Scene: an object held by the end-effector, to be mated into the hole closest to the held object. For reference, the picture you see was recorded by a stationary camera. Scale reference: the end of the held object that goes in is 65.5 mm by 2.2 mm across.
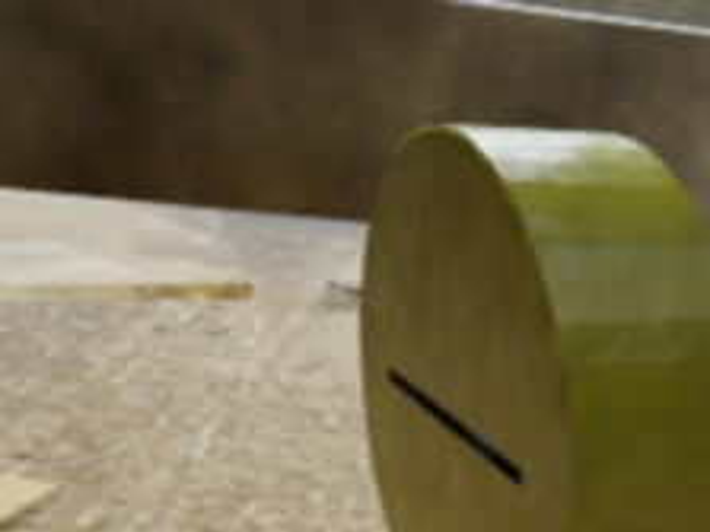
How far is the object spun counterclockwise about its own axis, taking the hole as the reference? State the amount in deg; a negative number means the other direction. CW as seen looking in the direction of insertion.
1
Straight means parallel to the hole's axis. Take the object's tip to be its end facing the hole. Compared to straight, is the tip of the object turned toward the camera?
Yes
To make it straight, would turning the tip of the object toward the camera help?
No
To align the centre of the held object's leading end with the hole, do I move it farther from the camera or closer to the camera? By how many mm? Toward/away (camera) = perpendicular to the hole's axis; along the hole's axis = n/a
14.3 mm farther
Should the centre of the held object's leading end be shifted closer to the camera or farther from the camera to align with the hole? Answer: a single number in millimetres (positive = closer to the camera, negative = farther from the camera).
-14.3
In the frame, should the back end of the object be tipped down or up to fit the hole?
down
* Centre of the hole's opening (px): (448, 420)
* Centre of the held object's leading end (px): (235, 251)
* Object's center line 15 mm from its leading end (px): (128, 248)
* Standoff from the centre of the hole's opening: 36.9 mm
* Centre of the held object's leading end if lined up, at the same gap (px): (241, 437)
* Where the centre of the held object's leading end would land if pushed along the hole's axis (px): (460, 251)
